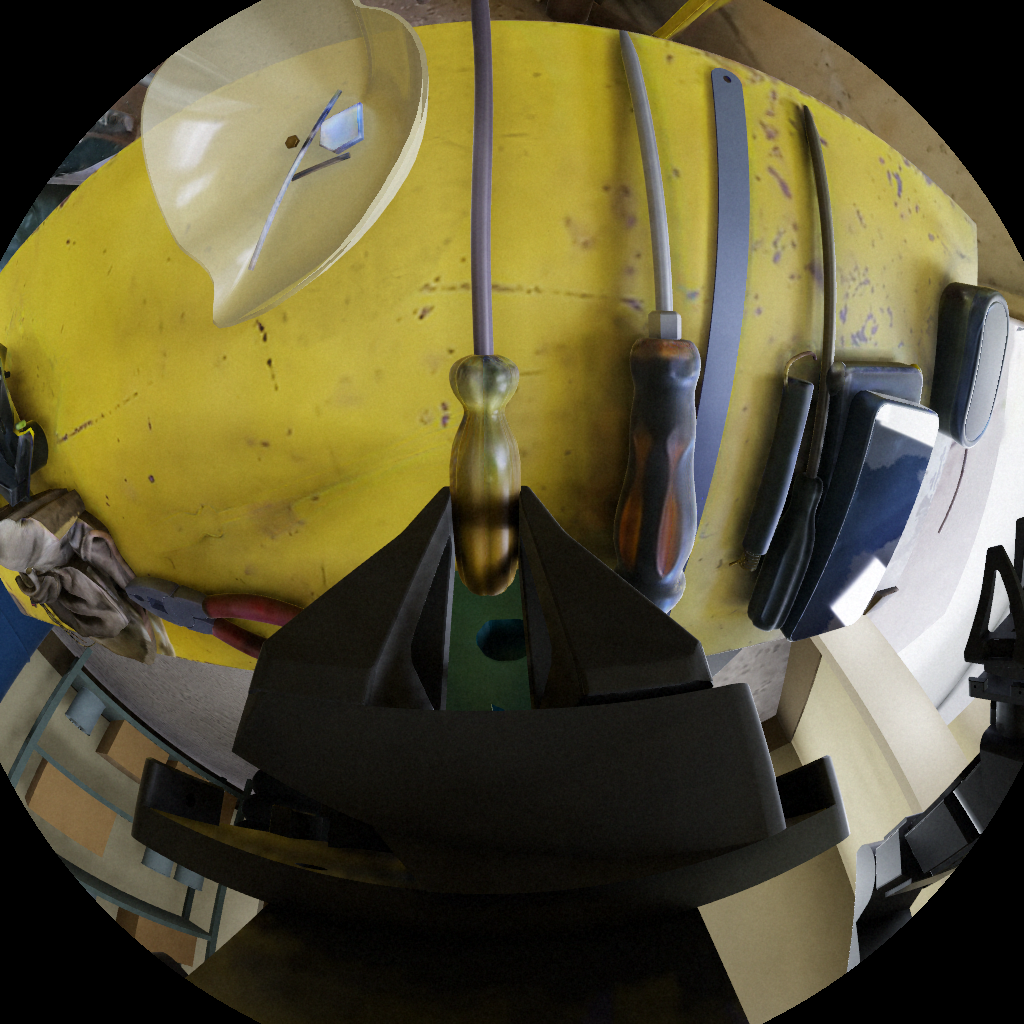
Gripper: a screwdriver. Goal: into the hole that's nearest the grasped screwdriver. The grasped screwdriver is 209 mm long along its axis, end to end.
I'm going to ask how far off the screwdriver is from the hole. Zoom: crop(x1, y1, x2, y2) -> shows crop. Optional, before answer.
crop(330, 380, 690, 740)
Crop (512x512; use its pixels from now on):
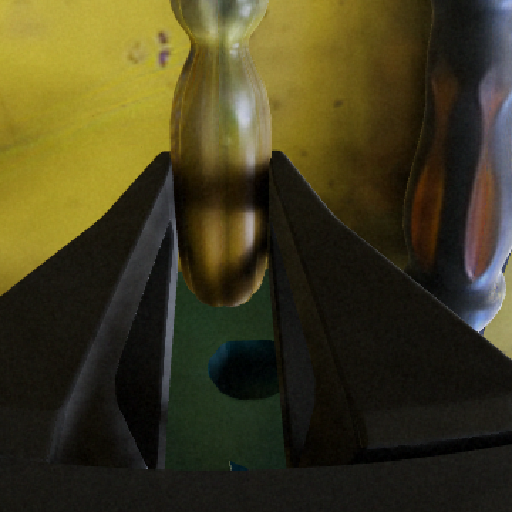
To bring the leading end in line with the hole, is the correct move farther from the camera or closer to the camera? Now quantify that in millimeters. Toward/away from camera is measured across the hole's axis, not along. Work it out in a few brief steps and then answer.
Leading end at (225, 293), hole at (250, 366)
Gap along the axis ≈ 29.0 mm
Pushed straight in, it lands at (230, 376)
Its miss has a component of 8.6 px closer to the camera
Scale that way ≈ 2.81 px/mm
Offset = 8.6 / 2.81 = 3.1 mm
Answer: 3.1 mm farther
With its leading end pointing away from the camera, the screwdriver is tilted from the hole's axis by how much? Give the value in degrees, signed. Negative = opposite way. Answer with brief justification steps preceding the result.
Leading end at (225, 293)
50 mm back along its center line: (215, 78)
If it were straight, that would be at (214, 84)
The difference has a component of 6.2 px farther from the camera
At about 1.76 px/mm, that's 6.2 / 1.76 = 3.5 mm
Its back end leans asin(3.5 / 50) = 4° that way, so its leading end points closer to the camera
Answer: -4
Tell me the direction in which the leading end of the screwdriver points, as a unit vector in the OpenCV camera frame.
[0.01, 0.90, 0.44]
